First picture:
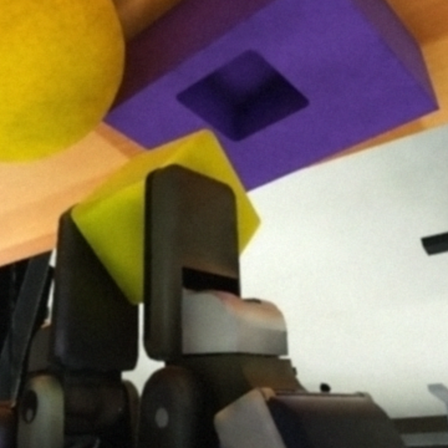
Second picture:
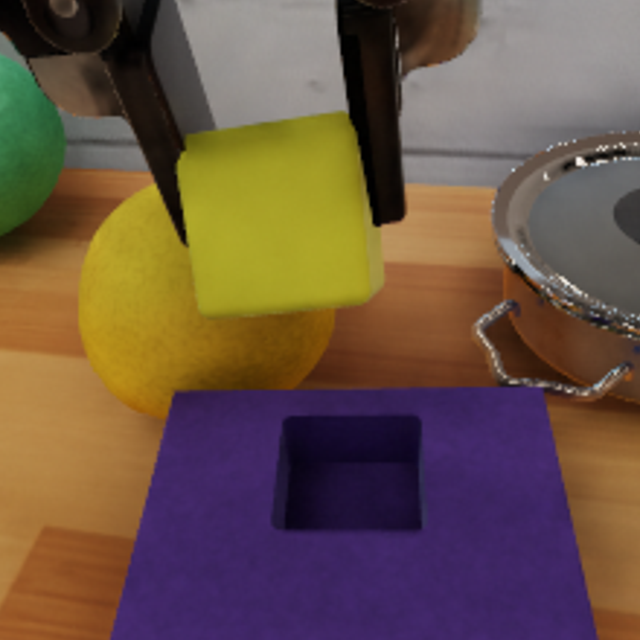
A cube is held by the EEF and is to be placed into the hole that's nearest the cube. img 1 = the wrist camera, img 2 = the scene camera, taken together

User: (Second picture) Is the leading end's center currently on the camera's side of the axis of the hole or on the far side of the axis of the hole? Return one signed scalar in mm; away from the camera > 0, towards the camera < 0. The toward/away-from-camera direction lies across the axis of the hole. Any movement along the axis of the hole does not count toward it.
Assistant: +12

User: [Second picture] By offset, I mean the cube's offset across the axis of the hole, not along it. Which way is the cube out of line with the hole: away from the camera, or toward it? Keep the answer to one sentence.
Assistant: It is out of line away from the camera.
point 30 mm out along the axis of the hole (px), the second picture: (343, 361)
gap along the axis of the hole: 34 mm

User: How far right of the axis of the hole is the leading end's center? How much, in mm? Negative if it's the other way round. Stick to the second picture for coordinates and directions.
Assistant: -7

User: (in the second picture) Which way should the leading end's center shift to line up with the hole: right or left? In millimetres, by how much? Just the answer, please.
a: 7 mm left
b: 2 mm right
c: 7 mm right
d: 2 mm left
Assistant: c
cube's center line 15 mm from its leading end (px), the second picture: (289, 219)
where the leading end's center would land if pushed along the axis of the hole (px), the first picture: (199, 94)

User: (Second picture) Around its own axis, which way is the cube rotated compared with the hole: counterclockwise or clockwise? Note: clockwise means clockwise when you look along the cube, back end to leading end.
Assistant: clockwise
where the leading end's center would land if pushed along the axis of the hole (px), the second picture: (313, 430)
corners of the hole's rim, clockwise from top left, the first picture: (172, 97), (251, 47), (312, 103), (235, 143)
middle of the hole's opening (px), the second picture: (349, 469)
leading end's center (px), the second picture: (299, 304)
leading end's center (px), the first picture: (195, 188)
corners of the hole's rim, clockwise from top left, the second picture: (282, 415), (421, 414), (428, 531), (269, 530)
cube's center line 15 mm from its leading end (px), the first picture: (168, 218)
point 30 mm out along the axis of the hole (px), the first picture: (245, 181)
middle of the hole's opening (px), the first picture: (242, 100)

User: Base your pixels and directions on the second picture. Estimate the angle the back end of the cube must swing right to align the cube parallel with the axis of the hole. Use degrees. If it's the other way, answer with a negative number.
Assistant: +1.7

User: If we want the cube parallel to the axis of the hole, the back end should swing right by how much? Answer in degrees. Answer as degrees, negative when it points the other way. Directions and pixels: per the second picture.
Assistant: +1.7

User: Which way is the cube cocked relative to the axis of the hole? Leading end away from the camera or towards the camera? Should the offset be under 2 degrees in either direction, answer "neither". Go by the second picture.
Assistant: towards
